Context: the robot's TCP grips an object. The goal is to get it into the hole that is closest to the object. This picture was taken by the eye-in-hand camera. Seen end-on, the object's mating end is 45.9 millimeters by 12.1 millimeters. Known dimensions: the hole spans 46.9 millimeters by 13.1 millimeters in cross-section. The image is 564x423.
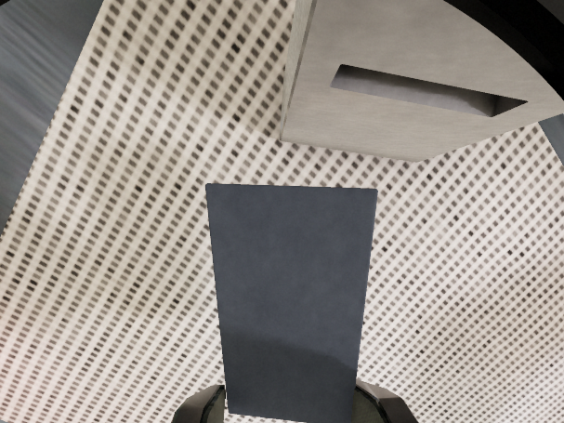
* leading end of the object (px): x=292, y=187
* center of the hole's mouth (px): x=425, y=94
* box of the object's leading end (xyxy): [204, 182, 379, 192]
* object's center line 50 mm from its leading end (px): x=287, y=352
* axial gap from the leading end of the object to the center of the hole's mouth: 23.9 mm
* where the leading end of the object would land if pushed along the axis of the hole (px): x=302, y=75
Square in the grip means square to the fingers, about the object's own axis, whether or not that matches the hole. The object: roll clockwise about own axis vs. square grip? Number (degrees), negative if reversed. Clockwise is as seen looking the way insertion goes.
-13
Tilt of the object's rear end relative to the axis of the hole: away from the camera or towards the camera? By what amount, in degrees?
away, 1°
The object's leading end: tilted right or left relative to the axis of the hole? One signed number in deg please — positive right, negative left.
-4
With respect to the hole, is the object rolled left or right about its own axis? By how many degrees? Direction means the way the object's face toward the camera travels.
left, 14°
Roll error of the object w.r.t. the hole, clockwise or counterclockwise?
counterclockwise
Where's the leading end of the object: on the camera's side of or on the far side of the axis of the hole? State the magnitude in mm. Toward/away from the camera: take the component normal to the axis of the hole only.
camera's side, 5.1 mm
